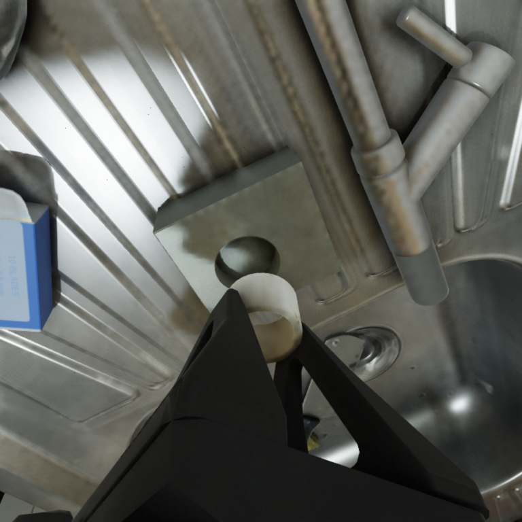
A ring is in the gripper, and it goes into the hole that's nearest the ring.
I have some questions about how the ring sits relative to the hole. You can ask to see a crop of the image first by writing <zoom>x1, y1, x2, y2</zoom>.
<zoom>170, 200, 310, 340</zoom>
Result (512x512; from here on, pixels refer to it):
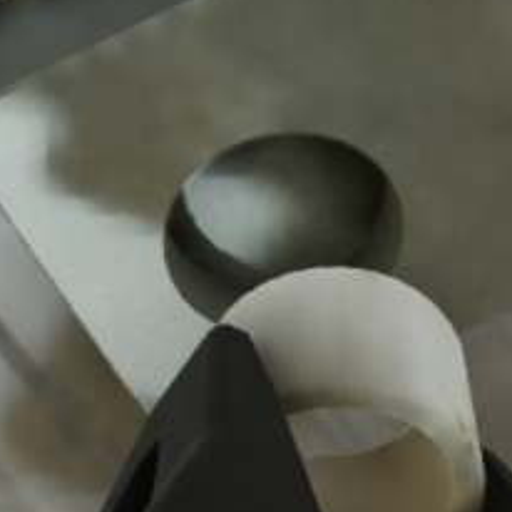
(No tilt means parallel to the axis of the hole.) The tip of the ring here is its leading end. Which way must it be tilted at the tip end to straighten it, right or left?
left
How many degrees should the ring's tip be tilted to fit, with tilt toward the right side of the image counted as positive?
-7°
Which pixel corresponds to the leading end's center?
(332, 371)
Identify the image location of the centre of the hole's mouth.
(285, 239)
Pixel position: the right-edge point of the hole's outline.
(402, 211)
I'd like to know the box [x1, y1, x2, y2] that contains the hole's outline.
[163, 132, 403, 337]
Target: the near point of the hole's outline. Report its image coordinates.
(259, 136)
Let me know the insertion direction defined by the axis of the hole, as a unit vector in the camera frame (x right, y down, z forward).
[-0.16, -0.52, 0.84]
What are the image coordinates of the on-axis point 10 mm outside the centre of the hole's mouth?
(295, 283)
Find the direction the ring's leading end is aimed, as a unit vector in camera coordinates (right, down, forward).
[-0.03, -0.54, 0.84]
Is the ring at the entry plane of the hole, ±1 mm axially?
No
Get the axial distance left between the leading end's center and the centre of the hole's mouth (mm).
27.8
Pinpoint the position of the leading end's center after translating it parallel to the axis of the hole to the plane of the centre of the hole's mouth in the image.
(299, 239)
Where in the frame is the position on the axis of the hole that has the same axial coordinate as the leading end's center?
(316, 372)
